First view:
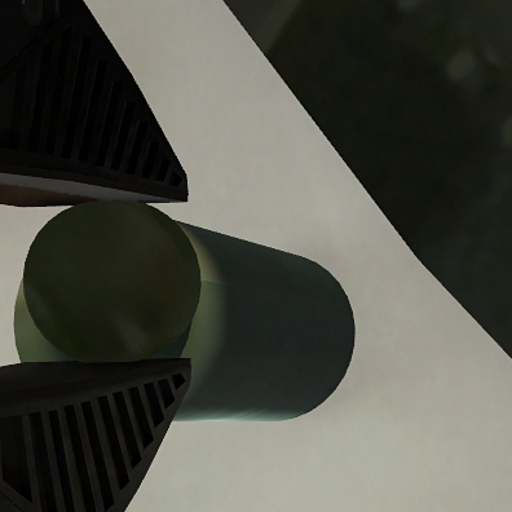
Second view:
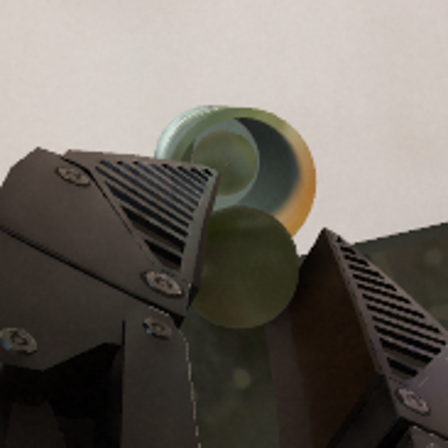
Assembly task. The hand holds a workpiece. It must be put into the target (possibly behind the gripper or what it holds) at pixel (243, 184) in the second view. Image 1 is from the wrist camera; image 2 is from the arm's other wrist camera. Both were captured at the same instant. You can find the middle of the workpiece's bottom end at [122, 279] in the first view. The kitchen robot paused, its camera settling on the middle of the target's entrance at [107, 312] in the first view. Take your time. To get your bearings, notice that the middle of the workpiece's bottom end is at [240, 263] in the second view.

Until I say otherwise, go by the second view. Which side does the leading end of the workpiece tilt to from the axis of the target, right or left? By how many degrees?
16° right

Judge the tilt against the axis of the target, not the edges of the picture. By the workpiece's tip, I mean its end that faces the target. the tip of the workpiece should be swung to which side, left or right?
left

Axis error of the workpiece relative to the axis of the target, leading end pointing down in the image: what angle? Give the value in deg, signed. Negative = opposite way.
-1

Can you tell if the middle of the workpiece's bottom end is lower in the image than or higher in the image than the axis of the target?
Lower

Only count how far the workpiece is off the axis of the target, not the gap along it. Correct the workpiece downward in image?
No
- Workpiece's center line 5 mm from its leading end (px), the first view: [108, 283]
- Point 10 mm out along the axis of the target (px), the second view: [250, 189]
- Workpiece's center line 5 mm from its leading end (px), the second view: [238, 269]
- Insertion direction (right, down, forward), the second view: [-0.21, -0.22, 0.95]
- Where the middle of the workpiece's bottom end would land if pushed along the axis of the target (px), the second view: [226, 244]
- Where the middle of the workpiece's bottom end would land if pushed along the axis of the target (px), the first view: [187, 291]

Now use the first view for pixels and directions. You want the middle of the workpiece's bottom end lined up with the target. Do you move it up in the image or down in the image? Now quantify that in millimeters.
6 mm down

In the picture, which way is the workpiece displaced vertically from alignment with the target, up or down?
Up
